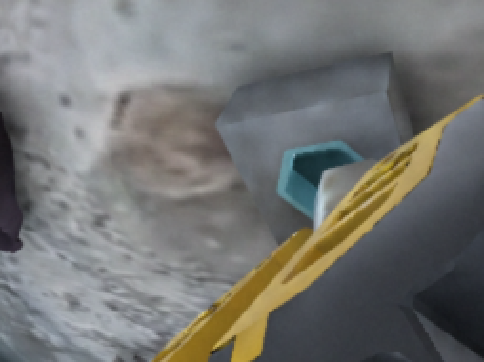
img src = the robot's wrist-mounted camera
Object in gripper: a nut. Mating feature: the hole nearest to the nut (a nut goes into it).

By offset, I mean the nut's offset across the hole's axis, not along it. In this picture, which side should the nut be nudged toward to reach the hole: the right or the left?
It should be nudged toward the left.
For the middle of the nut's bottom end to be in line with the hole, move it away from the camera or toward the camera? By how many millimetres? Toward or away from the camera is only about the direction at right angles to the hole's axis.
Away, 3.2 mm
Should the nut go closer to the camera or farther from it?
Farther
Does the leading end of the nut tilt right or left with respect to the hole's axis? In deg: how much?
Left, 9°
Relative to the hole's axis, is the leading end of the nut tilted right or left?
Left
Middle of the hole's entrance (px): [328, 185]
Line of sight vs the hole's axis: 41°
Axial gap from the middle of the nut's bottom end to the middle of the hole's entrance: 5.2 mm
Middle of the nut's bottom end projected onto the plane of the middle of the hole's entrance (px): [362, 179]
